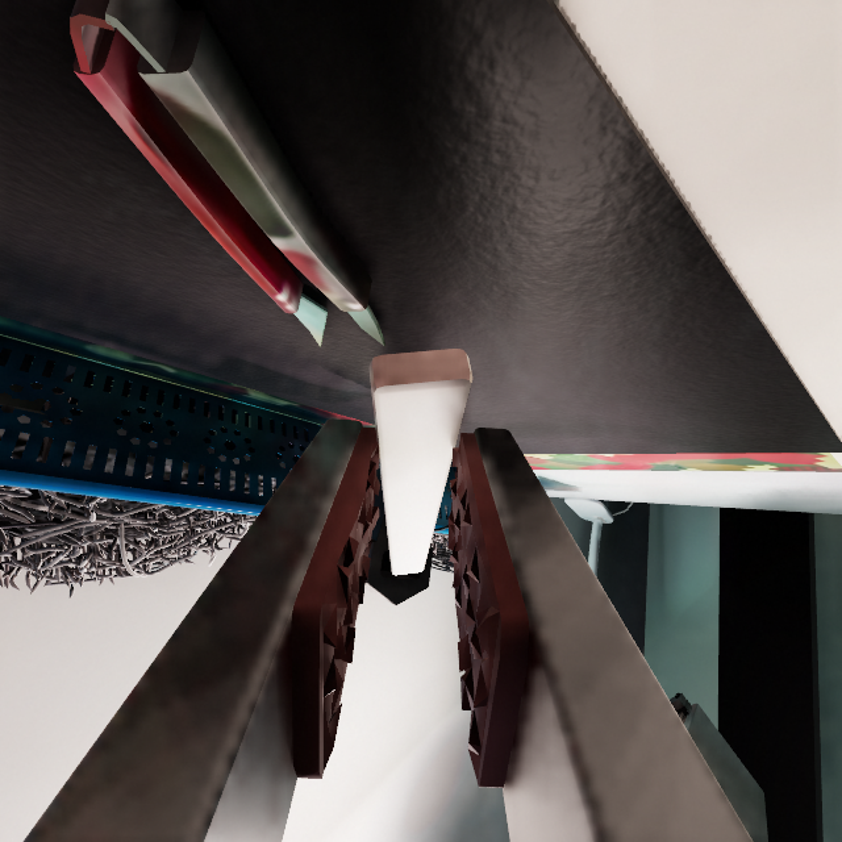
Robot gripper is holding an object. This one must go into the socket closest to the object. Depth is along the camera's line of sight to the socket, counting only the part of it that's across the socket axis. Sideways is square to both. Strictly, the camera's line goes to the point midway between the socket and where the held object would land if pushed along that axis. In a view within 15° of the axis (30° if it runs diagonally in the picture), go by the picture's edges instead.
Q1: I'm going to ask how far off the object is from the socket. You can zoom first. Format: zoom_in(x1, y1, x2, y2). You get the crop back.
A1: zoom_in(350, 470, 530, 650)
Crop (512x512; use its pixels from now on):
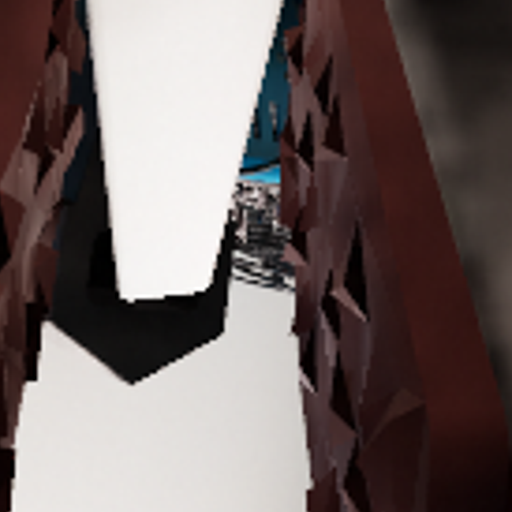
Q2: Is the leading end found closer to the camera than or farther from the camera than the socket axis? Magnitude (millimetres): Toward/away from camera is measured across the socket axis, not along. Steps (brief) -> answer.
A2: Leading end at (163, 278), socket at (147, 271)
Gap along the axis ≈ 4.3 mm
Pushed straight in, it lands at (150, 273)
Its miss has a component of 3.0 px farther from the camera
Scale that way ≈ 6.84 px/mm
Offset = 3.0 / 6.84 = 0.4 mm
So: Farther, 0.4 mm
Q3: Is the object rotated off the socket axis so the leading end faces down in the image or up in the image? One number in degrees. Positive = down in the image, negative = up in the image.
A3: 9
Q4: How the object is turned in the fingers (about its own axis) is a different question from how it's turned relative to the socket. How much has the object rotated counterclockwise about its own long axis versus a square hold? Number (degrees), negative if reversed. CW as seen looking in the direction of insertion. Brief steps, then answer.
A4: Across its leading end, its midline runs from (118, 283) to (208, 272)
Square in the fingers, that would run from (118, 275) to (208, 280)
So it's rolled about 10° counterclockwise
So: 10
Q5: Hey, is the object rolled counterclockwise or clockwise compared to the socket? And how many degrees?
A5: Counterclockwise, 11 degrees
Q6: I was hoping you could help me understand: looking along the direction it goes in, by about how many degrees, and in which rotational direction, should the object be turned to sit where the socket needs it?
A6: 11° clockwise
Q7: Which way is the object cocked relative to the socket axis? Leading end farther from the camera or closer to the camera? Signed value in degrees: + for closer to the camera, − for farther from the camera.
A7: -28
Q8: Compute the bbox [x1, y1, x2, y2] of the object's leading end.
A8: [116, 253, 210, 302]
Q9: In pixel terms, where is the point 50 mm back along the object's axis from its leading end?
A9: (169, 190)
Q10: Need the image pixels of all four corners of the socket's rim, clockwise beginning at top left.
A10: (95, 229), (207, 240), (198, 313), (84, 304)
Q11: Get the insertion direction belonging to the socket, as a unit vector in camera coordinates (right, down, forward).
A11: [-0.43, 0.14, 0.89]
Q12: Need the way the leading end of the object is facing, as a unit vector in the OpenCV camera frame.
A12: [-0.04, 0.45, 0.89]
